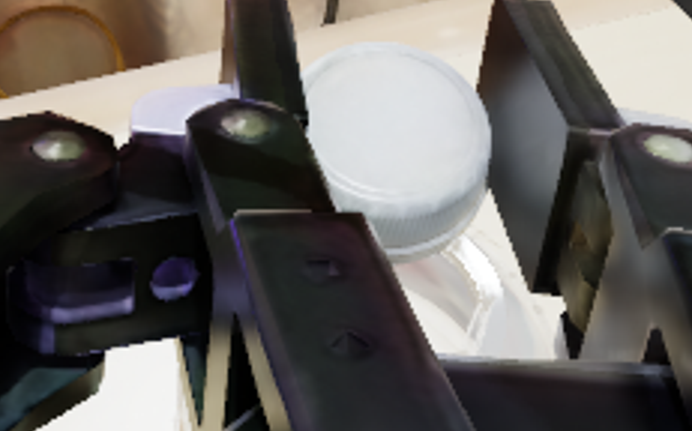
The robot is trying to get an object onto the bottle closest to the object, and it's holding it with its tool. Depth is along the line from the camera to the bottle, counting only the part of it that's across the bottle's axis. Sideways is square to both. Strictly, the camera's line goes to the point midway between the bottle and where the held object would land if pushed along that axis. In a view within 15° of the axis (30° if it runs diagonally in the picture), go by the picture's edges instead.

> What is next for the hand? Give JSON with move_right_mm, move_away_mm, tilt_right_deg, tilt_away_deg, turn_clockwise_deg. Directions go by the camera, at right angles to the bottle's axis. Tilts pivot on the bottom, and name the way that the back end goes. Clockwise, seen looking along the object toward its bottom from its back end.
{"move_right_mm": 9.1, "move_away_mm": -9.9, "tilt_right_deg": -1, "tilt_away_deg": -8, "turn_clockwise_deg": 0}

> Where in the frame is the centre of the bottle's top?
[402, 289]

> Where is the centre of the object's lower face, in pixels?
[371, 166]

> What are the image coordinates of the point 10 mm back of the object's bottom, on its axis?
[385, 126]

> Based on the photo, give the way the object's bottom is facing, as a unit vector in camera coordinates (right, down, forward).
[-0.01, 0.56, 0.83]

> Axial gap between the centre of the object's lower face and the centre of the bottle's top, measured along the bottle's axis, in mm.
13.4 mm

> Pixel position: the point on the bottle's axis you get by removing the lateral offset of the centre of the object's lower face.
[416, 256]

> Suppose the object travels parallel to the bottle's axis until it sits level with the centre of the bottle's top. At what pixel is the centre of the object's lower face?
[360, 204]

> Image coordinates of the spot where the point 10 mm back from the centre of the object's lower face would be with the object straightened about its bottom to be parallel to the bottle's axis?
[380, 134]
